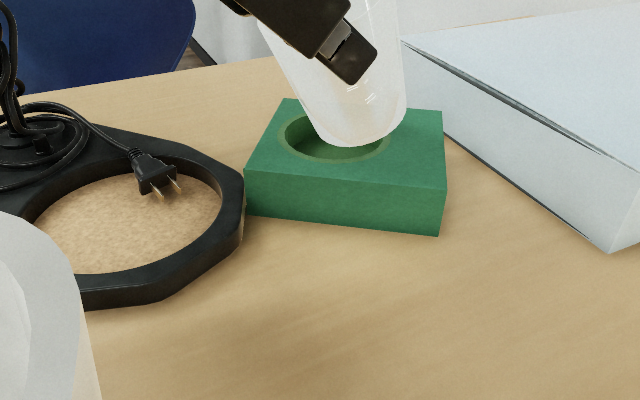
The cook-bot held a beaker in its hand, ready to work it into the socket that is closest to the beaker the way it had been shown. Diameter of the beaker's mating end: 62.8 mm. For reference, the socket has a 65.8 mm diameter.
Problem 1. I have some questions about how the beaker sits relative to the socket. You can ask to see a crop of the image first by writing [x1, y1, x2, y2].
[260, 40, 490, 270]
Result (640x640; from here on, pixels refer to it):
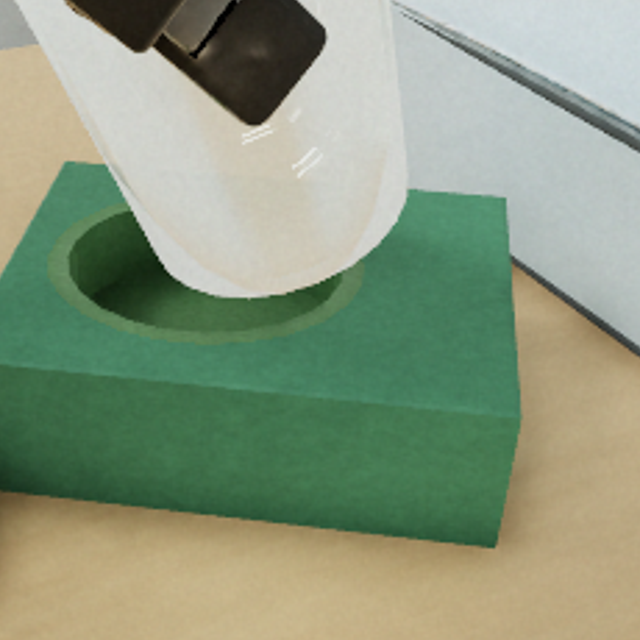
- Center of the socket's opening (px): (205, 261)
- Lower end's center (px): (277, 204)
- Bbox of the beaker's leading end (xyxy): [152, 120, 408, 298]
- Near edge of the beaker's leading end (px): (285, 293)
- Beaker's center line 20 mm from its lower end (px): (255, 135)
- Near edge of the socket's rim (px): (199, 332)
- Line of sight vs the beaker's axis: 52 degrees
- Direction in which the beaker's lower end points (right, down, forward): [0.30, 0.63, 0.72]
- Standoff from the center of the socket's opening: 17.7 mm
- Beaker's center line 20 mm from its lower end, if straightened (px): (283, 121)
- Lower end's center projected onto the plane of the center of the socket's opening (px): (273, 272)

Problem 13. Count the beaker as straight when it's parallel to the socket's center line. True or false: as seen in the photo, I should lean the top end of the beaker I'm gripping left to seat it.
False

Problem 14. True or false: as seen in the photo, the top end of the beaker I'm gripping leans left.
True

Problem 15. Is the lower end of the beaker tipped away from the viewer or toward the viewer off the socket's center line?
Away

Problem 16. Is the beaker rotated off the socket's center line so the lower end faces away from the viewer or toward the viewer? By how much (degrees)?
Away, 14 degrees
